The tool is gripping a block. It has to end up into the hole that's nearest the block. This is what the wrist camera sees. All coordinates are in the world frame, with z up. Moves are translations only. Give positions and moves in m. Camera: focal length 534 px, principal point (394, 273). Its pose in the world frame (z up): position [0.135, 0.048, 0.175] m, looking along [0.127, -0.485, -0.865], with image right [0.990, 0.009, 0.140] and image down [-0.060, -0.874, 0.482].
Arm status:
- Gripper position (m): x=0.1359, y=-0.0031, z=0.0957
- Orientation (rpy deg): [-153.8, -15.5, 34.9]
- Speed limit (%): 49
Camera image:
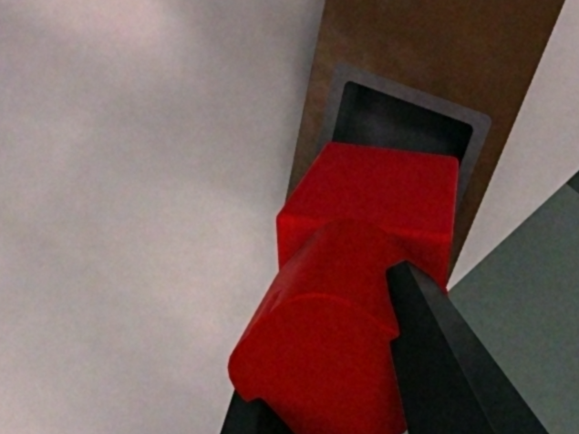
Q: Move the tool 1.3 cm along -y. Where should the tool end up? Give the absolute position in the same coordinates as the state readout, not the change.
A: x=0.1359, y=-0.0161, z=0.0957
